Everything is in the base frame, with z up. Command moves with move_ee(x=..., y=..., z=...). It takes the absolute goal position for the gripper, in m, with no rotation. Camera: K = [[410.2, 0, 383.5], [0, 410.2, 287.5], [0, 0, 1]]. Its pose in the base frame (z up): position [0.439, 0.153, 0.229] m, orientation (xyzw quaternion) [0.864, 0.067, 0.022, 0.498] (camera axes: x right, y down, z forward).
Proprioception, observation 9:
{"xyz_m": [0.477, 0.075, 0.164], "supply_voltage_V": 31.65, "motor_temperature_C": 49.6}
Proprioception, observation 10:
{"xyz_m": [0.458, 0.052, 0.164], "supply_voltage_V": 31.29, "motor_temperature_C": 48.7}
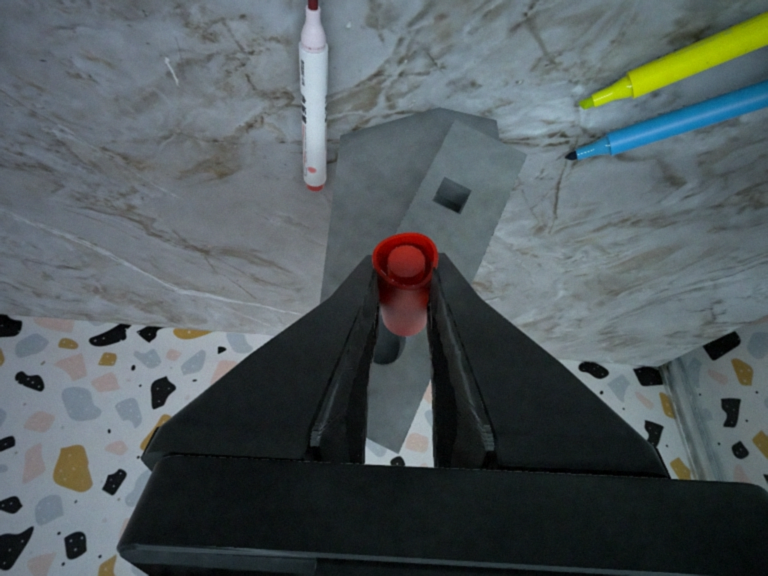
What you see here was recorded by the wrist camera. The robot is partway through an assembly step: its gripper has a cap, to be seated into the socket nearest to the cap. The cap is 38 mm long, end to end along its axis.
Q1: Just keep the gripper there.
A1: move_ee(x=0.458, y=0.052, z=0.164)

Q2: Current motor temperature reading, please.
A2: 48.7 C
